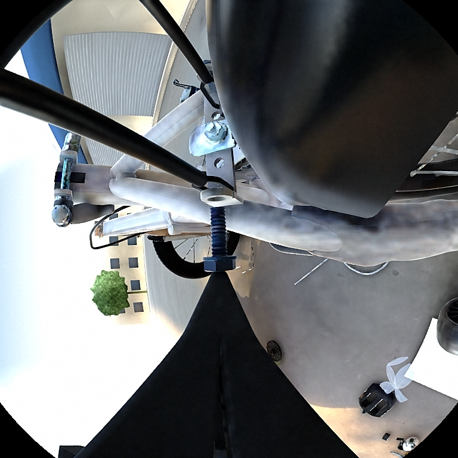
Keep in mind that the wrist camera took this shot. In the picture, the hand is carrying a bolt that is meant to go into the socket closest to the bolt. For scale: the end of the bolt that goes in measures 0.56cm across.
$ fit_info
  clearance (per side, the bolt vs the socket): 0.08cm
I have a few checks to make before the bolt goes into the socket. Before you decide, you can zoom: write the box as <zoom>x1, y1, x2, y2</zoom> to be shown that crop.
<zoom>130, 160, 260, 290</zoom>
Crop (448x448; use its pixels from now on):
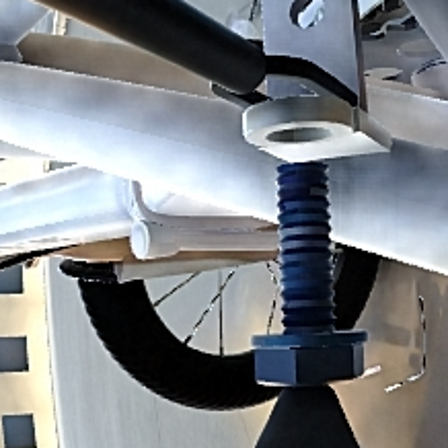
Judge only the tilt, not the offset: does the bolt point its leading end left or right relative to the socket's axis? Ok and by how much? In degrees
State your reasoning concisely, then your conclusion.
Leading end at x=302, y=168
20 mm back along its center line: x=310, y=362
If it were straight, that would be at x=312, y=361
The difference has a component of 2.1 px left
At about 9.83 px/mm, that's 2.1 / 9.83 = 0.2 mm
Its rear end leans asin(0.2 / 20) = 1° that way, so its leading end points right
So: Right, 1°
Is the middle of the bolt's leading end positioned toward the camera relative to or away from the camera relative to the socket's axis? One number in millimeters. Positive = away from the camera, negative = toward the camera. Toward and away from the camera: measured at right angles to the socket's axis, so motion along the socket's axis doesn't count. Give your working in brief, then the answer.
Leading end at x=302, y=168, socket at x=299, y=135
Gap along the axis ≈ 4.3 mm
Pushed straight in, it lands at x=300, y=128
Its miss has a component of 7.4 px toward the camera
Scale that way ≈ 2.3 px/mm
Offset = 7.4 / 2.3 = 3.2 mm
So: -3.2
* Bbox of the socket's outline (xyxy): [266, 127, 331, 143]
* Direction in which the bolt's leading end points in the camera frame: [-0.05, -0.99, 0.12]
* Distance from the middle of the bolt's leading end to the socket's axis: 3.2 mm
